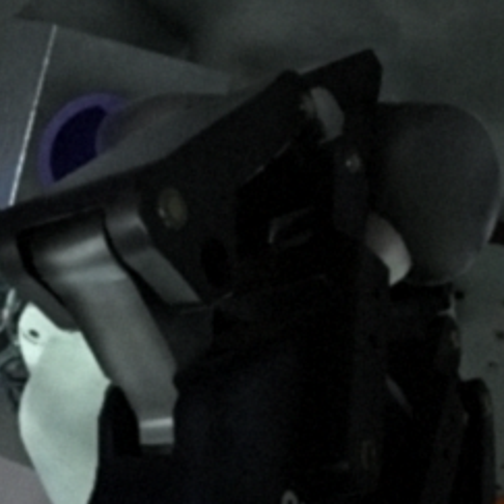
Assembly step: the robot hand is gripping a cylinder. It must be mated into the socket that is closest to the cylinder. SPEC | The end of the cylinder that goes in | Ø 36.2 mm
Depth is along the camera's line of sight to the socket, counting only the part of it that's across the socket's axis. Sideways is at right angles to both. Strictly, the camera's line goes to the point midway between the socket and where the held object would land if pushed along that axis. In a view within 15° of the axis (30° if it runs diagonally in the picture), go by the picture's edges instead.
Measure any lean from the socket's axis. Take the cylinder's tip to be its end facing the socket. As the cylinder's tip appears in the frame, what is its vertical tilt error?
Tip tilted down
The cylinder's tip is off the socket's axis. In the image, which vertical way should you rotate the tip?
Up
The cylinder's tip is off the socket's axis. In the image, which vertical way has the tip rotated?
Down
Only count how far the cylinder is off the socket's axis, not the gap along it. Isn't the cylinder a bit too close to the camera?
No
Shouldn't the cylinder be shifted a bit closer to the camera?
Yes
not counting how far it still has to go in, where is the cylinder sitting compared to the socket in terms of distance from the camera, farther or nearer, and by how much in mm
farther, 6 mm
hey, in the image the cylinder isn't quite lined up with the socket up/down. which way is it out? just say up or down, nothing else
up
